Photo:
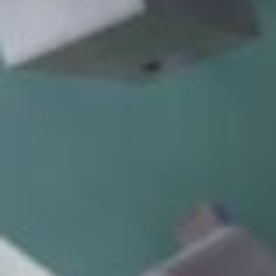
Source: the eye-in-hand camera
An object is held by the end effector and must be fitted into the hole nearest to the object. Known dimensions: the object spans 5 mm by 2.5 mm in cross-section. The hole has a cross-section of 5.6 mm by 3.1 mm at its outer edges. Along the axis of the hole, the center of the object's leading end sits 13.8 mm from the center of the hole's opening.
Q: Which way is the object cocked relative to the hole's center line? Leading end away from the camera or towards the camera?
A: Away
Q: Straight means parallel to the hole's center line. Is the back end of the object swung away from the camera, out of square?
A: No
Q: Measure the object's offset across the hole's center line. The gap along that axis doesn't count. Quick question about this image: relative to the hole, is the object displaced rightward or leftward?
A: It's displaced leftward.
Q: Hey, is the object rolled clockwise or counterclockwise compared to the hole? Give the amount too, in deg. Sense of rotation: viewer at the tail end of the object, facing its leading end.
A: Can't tell exactly from this view: somewhere between 12° clockwise and 19° counterclockwise. I'd look again from closer, or from another side.
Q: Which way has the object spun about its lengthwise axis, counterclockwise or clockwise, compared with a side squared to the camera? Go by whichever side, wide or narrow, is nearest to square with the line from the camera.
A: Counterclockwise
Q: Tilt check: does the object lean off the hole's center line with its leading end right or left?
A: Left
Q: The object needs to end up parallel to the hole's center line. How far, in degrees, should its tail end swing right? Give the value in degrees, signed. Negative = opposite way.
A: -18
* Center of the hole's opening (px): (171, 60)
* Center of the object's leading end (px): (193, 213)
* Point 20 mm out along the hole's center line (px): (229, 273)
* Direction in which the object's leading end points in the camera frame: [-0.53, -0.80, 0.27]
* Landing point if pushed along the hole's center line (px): (155, 71)
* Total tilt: 19°
